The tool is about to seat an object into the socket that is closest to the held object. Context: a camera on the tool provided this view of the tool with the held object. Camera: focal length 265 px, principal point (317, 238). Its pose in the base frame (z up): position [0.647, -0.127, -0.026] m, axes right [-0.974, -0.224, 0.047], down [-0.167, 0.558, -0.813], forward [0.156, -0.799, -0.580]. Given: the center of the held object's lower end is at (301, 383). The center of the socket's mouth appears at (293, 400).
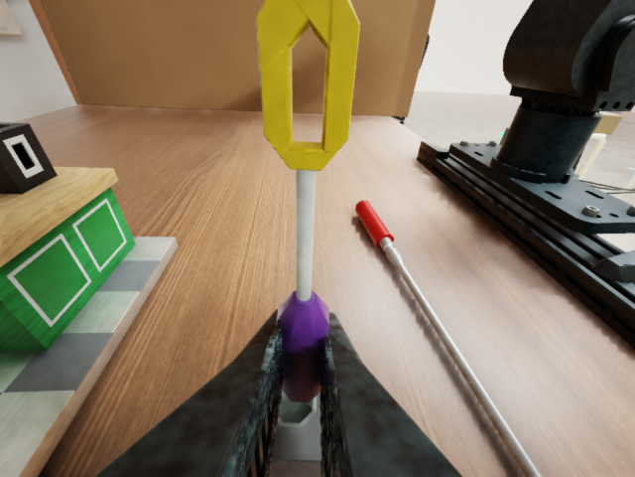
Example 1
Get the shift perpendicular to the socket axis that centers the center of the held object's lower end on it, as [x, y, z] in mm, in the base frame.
[3.6, -0.9, 0.0]
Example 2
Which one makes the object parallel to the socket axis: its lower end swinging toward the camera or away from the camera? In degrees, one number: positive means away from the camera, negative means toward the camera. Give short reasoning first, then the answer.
Lower end at (301, 383)
50 mm back along its center line: (303, 284)
If it were straight, that would be at (304, 287)
The difference has a component of 3.2 px away from the camera
At about 2.77 px/mm, that's 3.2 / 2.77 = 1.2 mm
Its upper end leans asin(1.2 / 50) = 1° that way, so its lower end points toward the camera
=> 1
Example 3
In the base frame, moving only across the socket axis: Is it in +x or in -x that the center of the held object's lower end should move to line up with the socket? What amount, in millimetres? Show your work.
Move right ≈ -3.2 mm, along [-0.96, -0.28, 0.00]
Move away from the camera ≈ 1.9 mm, along [0.28, -0.96, 0.00]
x: -3.2 × -0.96 + 1.9 × 0.28 = 3.6 mm
=> +x, 3.6 mm
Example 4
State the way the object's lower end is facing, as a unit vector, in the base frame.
[-0.01, 0.02, -1.00]
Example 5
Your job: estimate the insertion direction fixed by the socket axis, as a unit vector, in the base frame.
[0.00, 0.00, -1.00]
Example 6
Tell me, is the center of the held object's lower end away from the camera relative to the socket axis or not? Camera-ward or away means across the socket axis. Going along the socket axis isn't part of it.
No
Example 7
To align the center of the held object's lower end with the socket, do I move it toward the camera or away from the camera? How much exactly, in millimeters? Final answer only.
Away, 1.9 mm
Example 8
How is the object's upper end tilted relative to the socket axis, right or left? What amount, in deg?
0°
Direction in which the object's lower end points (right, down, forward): [-0.04, 0.83, 0.56]
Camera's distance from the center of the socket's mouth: 12.9 cm
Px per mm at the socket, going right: 2.4
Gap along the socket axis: 17.9 mm
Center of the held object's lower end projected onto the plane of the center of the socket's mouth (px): (301, 404)
